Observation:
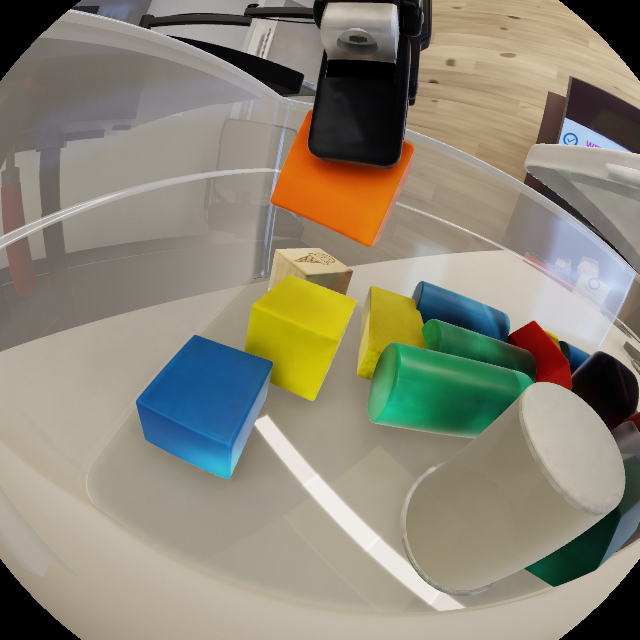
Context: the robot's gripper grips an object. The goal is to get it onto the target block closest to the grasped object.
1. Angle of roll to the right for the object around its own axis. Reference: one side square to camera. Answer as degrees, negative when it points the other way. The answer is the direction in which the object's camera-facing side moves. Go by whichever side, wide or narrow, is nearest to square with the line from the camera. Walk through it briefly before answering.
Across its leading end, its midline runs from (287, 205) to (374, 245)
Square to the camera, that would run from (284, 205) to (374, 244)
So it's rolled about 13° to the left
=> -13
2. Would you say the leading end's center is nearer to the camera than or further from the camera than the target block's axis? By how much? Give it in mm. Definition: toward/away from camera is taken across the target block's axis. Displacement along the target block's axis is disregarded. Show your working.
Leading end at (329, 224), target block at (310, 300)
Gap along the axis ≈ 27.7 mm
Pushed straight on, it lands at (309, 300)
Its miss has a component of 0.1 px nearer to the camera
Scale that way ≈ 1.38 px/mm
Offset = 0.1 / 1.38 = 0.1 mm
=> 0.1 mm nearer
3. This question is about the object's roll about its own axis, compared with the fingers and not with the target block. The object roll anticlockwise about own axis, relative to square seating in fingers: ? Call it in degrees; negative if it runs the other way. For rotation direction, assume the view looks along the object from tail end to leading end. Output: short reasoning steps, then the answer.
Across its leading end, its midline runs from (287, 205) to (374, 245)
Square in the fingers, that would run from (287, 205) to (374, 245)
So it's rolled about 0°
=> 0
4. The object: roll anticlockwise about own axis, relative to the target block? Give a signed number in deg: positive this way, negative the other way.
-1
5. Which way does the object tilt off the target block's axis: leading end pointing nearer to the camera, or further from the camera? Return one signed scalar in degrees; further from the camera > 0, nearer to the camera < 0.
-7
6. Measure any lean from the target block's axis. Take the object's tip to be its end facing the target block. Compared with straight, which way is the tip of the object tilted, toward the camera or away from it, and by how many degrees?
Toward the camera, 7°
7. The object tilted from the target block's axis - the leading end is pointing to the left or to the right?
Left
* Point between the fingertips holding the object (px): (357, 171)
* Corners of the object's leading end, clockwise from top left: (267, 202), (302, 208), (377, 243), (370, 248)
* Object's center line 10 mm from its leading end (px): (343, 195)
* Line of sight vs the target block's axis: 61 degrees
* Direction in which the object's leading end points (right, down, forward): [-0.40, 0.83, 0.40]
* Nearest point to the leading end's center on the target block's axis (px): (329, 224)
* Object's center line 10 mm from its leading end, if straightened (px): (338, 193)
